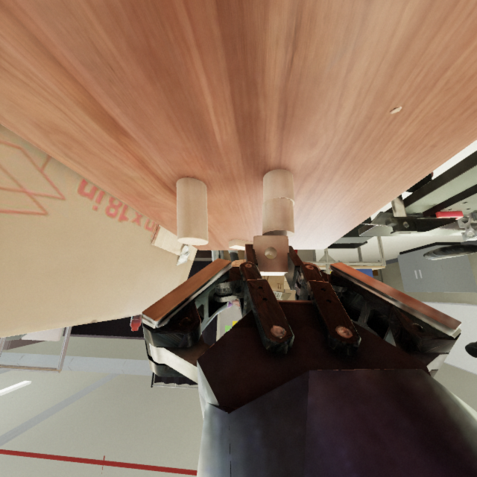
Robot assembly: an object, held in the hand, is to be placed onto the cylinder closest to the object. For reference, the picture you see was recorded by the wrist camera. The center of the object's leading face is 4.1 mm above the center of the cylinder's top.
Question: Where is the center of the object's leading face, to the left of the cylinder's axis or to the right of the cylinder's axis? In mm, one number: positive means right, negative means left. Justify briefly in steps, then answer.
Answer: Leading end at x=269, y=240, cylinder at x=278, y=235
Gap along the axis ≈ 4.1 mm
Pushed straight on, it lands at x=269, y=235
Its miss has a component of 8.8 px left
Scale that way ≈ 1.12 px/mm
Offset = 8.8 / 1.12 = 7.9 mm
Answer: -7.9

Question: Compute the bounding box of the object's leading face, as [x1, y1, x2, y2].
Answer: [253, 235, 288, 244]

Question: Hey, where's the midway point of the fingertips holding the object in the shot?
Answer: x=267, y=254

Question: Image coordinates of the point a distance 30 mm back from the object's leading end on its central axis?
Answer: x=270, y=273

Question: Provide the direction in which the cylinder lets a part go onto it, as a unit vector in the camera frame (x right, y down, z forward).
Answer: [0.02, -0.96, 0.27]

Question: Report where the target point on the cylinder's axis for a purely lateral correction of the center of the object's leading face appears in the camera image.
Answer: x=278, y=239
